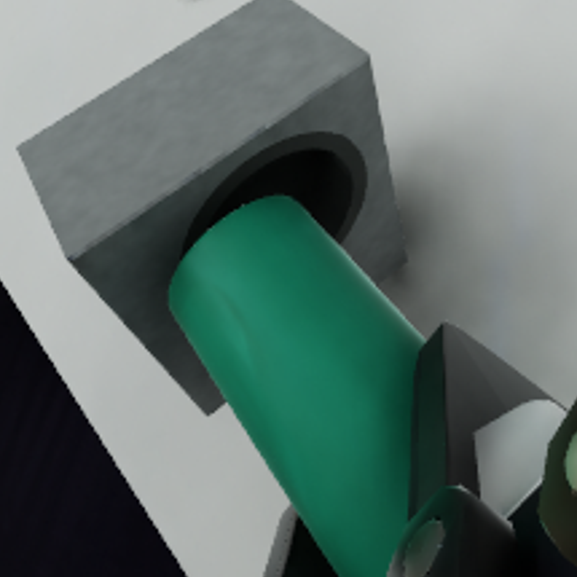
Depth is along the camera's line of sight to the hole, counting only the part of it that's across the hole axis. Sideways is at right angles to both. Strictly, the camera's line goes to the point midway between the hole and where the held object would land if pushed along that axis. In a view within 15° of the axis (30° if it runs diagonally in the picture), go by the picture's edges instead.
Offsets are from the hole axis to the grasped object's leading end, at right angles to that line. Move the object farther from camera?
Yes

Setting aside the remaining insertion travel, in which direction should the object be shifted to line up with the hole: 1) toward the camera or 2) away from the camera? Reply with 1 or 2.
2

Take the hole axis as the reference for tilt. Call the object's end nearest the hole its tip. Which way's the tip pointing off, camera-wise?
Toward the camera.

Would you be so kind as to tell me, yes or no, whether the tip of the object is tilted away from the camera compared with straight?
No

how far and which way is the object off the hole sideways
10 mm left

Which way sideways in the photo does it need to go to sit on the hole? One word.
right

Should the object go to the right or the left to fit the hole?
It should go to the right.
